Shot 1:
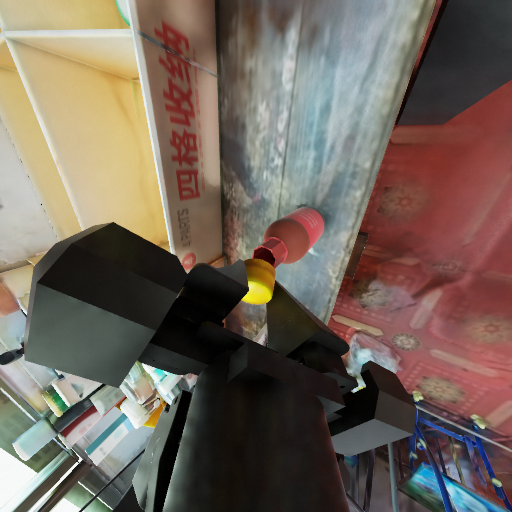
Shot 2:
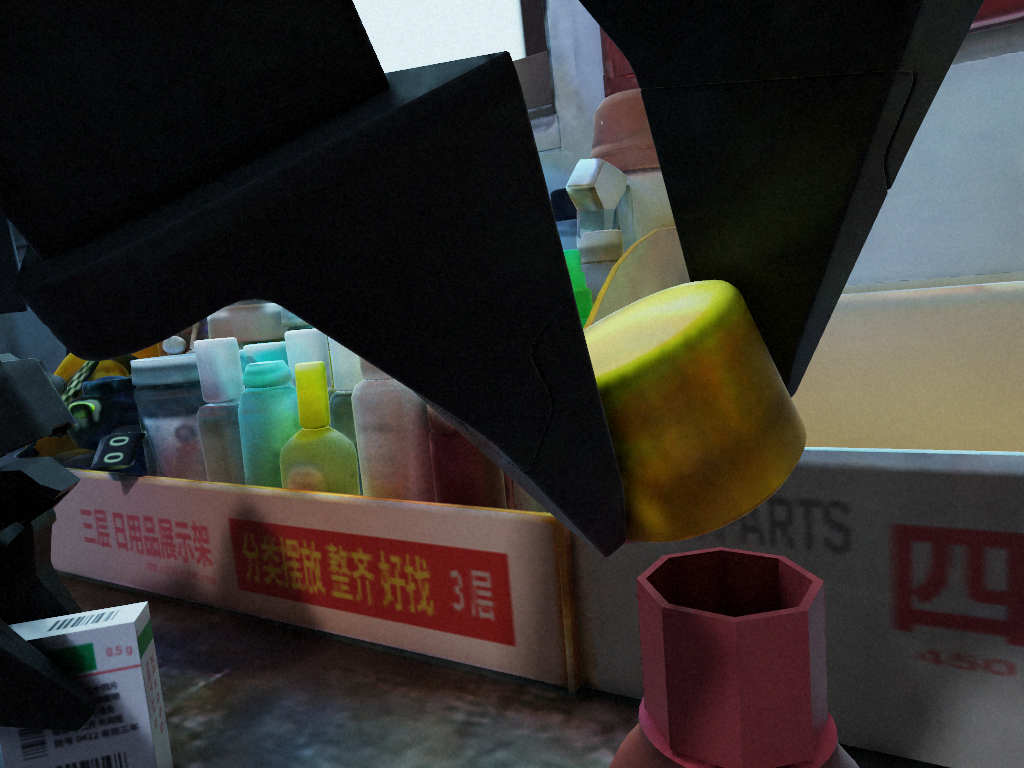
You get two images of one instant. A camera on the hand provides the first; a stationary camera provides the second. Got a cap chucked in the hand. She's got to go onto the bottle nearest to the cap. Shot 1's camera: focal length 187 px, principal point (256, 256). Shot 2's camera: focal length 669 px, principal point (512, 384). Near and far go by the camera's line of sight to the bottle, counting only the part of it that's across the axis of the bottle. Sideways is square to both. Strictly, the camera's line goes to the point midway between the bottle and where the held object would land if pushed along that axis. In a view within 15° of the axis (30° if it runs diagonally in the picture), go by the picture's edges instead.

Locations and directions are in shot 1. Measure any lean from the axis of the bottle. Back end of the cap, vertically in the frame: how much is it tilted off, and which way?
26°, down

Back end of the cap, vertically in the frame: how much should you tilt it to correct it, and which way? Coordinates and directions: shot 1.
26°, up

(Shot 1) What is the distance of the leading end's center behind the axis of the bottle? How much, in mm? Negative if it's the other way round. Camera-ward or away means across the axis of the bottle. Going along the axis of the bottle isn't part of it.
-0.2
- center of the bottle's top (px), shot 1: (263, 259)
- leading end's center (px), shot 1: (257, 270)
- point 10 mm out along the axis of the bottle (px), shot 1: (258, 263)
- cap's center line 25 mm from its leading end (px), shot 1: (251, 292)
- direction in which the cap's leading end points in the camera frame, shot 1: [0.20, -0.70, 0.69]
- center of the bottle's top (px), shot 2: (727, 579)
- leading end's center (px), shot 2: (699, 478)
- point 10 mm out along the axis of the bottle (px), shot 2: (724, 519)
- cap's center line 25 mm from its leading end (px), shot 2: (626, 341)
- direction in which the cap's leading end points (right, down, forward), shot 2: [0.50, 0.83, 0.24]
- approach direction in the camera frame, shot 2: [0.08, 0.99, 0.11]
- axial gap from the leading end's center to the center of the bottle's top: 17.7 mm
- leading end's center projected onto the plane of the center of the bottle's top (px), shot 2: (705, 586)
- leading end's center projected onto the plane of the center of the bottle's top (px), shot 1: (266, 262)

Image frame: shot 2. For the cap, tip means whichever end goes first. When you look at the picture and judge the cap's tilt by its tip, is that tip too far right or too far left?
The tip is too far right.

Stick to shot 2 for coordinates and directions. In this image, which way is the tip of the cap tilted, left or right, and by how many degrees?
Right, 22 degrees
